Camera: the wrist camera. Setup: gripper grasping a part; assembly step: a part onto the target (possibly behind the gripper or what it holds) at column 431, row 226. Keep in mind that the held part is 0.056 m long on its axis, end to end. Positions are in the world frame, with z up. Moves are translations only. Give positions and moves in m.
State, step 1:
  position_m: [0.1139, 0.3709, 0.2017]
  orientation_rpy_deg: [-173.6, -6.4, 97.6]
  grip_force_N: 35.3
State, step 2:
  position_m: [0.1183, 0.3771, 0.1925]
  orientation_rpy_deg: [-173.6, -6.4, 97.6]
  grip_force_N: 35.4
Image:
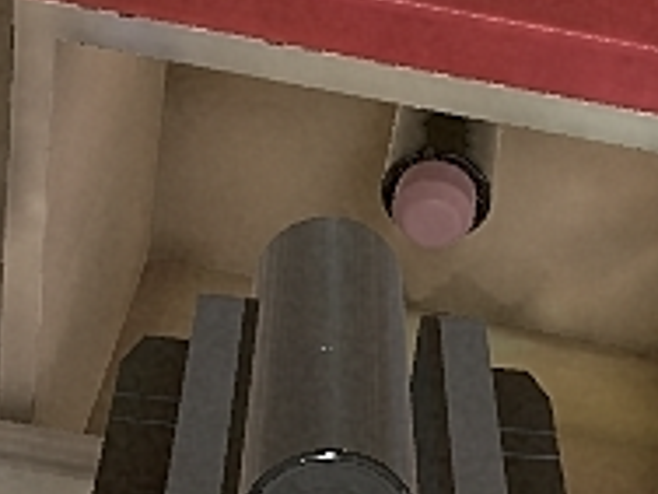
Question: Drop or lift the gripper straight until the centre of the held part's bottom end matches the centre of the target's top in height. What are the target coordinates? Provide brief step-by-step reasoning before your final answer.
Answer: Now at [0.1183, 0.3771, 0.1925]
Move by [0.0000, 0.0000, -0.0282]
x: 0.1183 + 0.0000 = 0.1183
y: 0.3771 + 0.0000 = 0.3771
z: 0.1925 - 0.0282 = 0.1643
=> [0.1183, 0.3771, 0.1643]

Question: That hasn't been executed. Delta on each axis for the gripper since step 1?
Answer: [0.0044, 0.0062, -0.0092]
